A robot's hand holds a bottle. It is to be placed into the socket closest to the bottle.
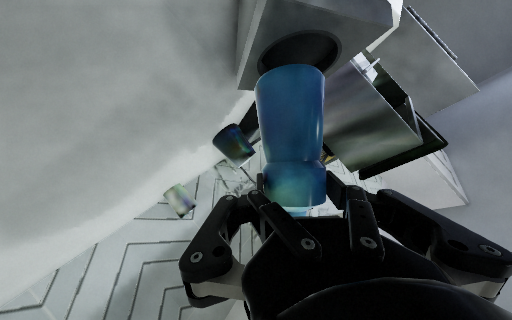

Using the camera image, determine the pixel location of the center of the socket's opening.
(296, 64)
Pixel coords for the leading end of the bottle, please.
(287, 83)
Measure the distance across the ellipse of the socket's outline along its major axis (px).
81
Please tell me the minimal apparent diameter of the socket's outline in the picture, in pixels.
46
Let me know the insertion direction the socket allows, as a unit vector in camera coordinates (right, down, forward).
[-0.06, -1.00, 0.04]
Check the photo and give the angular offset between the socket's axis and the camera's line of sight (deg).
58.1
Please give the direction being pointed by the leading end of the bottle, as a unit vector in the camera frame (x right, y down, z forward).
[-0.05, -1.00, 0.03]
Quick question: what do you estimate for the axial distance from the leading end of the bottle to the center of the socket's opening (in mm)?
13.8
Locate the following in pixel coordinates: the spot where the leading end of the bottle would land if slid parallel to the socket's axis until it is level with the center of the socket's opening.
(287, 71)
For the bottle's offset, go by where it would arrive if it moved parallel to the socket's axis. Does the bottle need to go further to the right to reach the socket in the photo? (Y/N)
Y
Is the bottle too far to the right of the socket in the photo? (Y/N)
N
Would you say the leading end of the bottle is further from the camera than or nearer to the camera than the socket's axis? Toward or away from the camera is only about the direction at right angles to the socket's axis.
Further
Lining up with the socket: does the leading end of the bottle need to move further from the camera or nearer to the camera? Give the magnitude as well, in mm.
8.7 mm nearer
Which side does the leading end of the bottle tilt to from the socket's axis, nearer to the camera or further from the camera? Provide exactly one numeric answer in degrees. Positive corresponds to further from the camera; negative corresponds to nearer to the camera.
-0.4
